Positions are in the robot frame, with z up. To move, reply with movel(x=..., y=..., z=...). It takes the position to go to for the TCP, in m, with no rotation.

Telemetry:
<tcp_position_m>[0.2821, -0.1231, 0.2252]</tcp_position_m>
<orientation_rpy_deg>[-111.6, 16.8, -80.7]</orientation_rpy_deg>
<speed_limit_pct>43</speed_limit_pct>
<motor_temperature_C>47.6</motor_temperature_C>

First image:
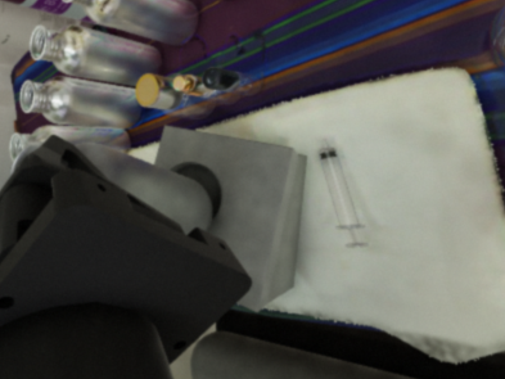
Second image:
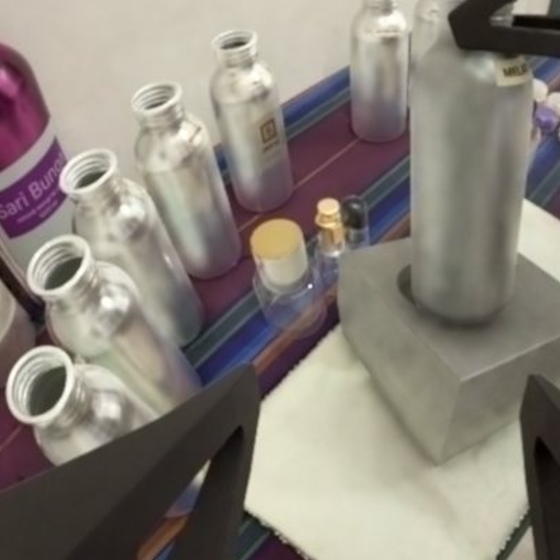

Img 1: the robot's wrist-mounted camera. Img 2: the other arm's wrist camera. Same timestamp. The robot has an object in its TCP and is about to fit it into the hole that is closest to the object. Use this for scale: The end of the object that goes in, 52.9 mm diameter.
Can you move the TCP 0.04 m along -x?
movel(x=0.2421, y=-0.1231, z=0.2252)
